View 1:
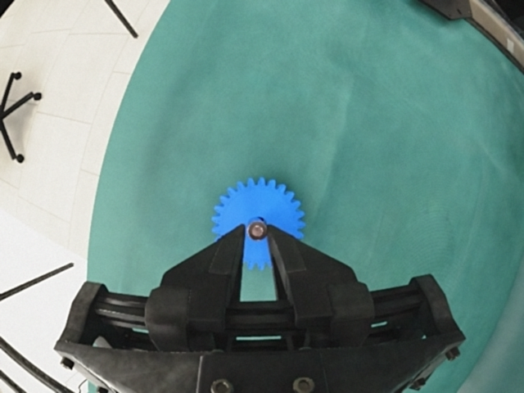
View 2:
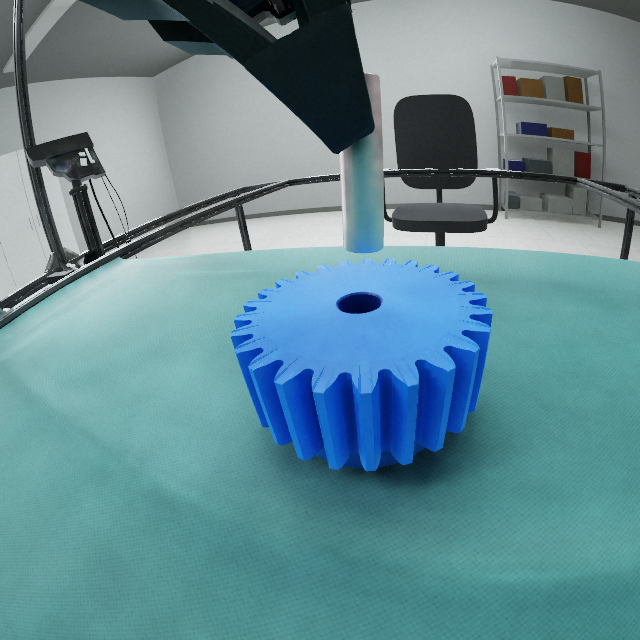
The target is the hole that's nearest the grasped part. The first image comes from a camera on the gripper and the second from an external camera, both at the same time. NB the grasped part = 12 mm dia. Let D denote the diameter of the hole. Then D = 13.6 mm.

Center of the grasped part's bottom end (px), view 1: (255,224)
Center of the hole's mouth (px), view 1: (258,225)
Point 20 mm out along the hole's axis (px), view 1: (259,229)
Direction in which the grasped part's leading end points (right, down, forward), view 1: [-0.05, 0.04, 1.00]
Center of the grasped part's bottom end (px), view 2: (363,247)
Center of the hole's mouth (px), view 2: (359,302)
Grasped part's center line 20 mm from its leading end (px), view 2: (362,180)
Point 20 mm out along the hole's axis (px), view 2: (353,239)
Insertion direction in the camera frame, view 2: [0.14, 0.86, 0.49]
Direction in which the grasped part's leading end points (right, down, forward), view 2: [0.06, 0.86, 0.51]
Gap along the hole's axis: 16.4 mm
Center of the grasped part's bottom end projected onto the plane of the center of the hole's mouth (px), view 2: (368,296)
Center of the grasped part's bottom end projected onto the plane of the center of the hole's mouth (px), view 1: (254,221)
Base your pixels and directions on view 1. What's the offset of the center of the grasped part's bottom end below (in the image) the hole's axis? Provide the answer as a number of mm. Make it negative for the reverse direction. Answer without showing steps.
-2.9
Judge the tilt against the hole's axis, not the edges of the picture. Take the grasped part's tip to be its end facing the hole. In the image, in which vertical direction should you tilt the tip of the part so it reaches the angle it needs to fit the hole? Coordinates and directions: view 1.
Up
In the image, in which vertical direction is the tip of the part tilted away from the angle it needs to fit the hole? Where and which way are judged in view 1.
Down
